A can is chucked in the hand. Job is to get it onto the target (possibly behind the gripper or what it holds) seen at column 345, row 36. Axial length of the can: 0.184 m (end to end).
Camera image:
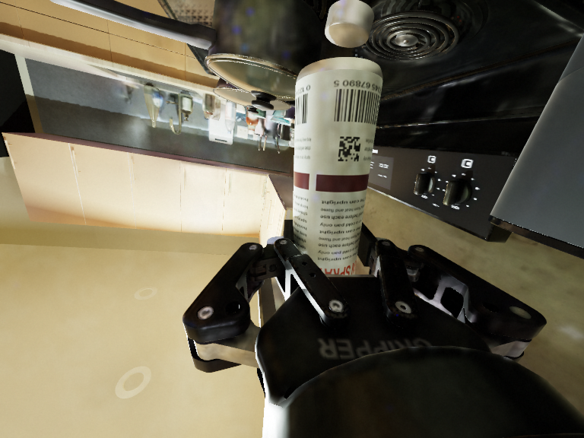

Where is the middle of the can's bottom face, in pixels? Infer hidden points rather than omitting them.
(338, 74)
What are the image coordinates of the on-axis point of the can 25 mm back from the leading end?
(334, 119)
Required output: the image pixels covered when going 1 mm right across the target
1.7
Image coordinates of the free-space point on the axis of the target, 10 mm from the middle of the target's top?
(341, 57)
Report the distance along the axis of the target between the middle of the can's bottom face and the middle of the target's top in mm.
19.0 mm
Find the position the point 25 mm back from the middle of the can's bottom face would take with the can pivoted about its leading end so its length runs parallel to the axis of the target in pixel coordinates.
(328, 118)
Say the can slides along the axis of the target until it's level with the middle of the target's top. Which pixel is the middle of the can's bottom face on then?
(346, 36)
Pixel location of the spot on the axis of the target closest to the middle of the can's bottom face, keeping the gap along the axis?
(337, 74)
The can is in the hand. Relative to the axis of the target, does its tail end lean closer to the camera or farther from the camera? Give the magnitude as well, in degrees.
0.6 deg closer
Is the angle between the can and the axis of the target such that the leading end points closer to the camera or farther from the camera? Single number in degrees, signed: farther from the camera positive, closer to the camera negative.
+0.6
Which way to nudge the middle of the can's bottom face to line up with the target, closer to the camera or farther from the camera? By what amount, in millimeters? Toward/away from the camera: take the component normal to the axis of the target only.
0.1 mm farther
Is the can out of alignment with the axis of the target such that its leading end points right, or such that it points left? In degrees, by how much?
9.9 deg left
